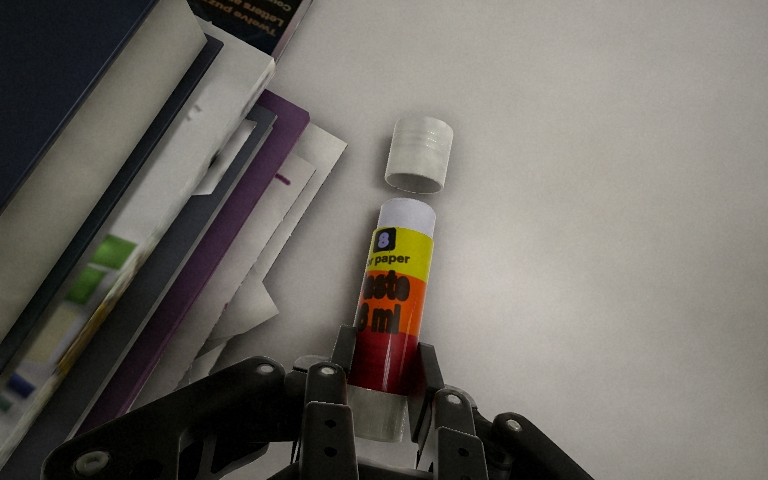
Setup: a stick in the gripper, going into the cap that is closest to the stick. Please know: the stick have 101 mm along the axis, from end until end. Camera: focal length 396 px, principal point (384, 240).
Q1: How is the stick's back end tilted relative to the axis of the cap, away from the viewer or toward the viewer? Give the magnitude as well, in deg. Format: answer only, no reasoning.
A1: 9° toward

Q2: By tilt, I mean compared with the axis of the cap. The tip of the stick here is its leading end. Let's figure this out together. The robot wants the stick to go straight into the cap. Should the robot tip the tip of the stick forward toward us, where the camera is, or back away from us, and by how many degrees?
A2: Forward toward us, 9 degrees.

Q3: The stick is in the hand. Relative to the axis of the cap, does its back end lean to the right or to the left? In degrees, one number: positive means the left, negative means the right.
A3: 0

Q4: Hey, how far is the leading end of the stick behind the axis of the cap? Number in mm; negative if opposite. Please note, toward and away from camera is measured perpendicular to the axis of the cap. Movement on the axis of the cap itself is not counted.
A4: +2

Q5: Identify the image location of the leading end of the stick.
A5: (409, 208)

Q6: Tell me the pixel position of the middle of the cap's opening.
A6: (413, 183)

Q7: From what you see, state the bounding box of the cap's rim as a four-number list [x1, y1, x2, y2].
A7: [386, 173, 441, 193]

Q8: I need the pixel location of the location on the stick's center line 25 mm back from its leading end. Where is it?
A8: (400, 256)

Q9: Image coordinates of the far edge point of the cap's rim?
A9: (412, 192)

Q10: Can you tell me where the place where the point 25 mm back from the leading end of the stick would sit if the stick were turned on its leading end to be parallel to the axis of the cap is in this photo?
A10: (399, 258)

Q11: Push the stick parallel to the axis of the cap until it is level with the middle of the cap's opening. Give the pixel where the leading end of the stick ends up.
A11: (413, 185)
